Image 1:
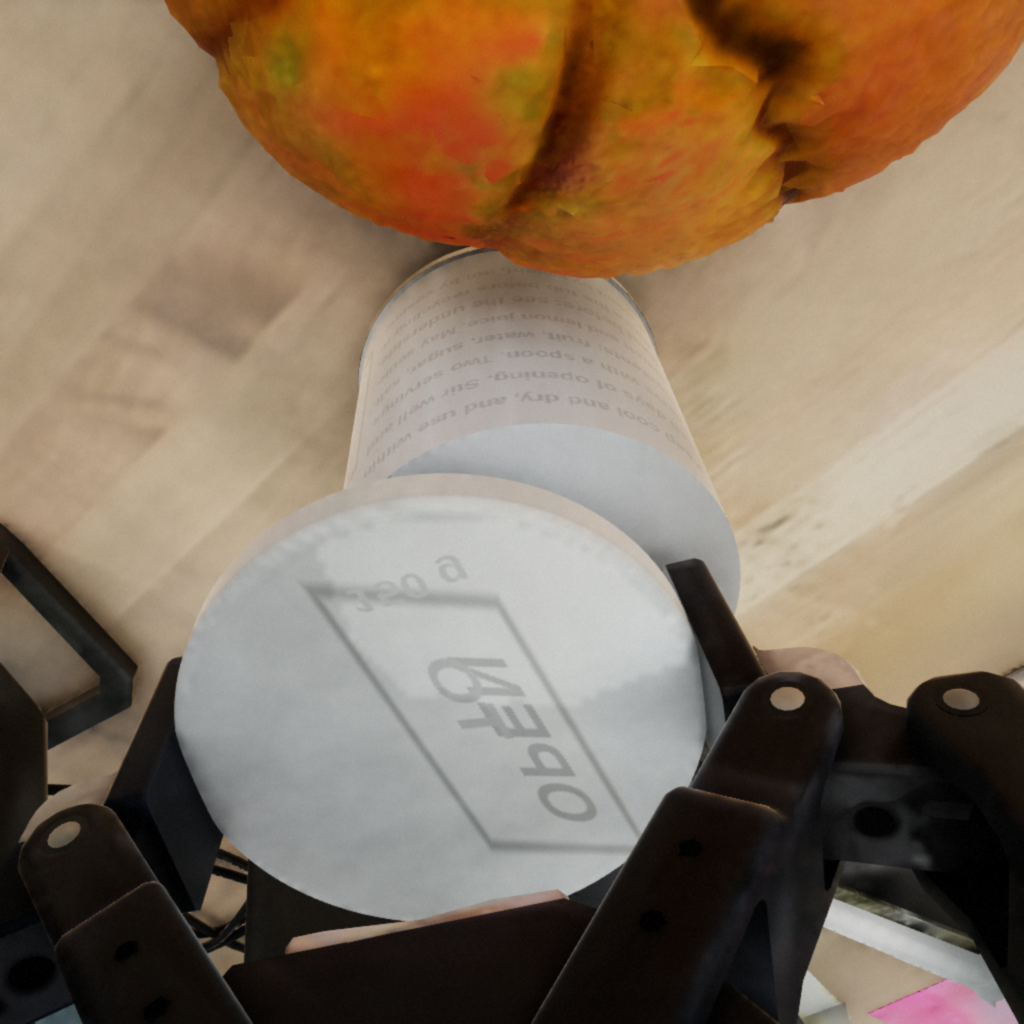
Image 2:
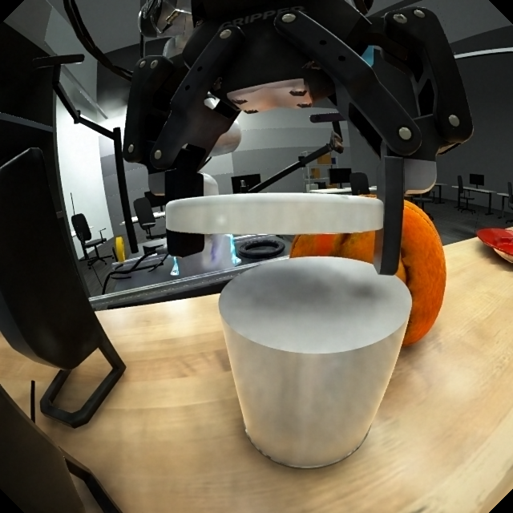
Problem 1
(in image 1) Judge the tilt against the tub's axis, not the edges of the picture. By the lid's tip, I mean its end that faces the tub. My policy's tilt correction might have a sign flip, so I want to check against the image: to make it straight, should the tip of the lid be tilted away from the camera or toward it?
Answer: The tip should be tilted toward the camera.
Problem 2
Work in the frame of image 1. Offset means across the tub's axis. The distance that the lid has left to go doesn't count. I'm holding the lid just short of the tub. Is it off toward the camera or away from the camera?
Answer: It's off toward the camera.
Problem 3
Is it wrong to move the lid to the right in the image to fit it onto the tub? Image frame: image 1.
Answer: No
